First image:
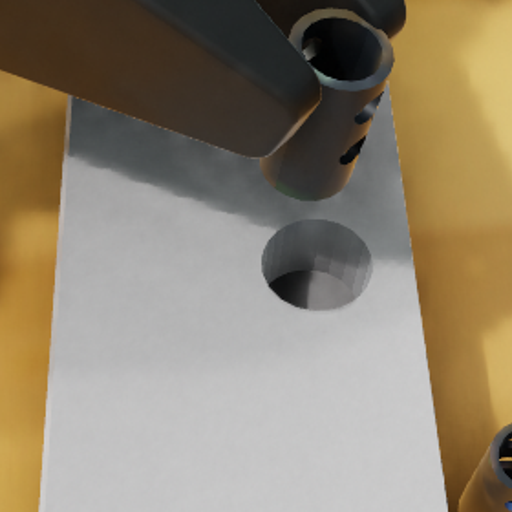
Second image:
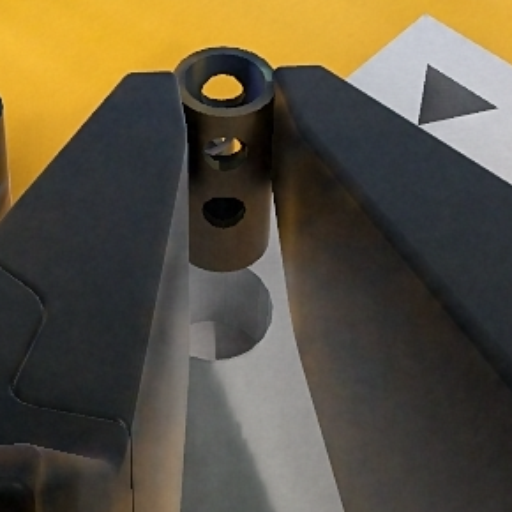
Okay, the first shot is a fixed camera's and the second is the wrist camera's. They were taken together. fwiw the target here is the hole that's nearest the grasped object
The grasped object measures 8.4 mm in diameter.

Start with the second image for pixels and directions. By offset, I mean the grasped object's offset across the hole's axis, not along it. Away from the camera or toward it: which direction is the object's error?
Toward the camera.

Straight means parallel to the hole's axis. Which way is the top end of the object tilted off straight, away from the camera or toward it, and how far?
Away from the camera, 5.5 degrees

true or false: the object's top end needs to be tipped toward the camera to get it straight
true

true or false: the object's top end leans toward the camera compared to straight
false
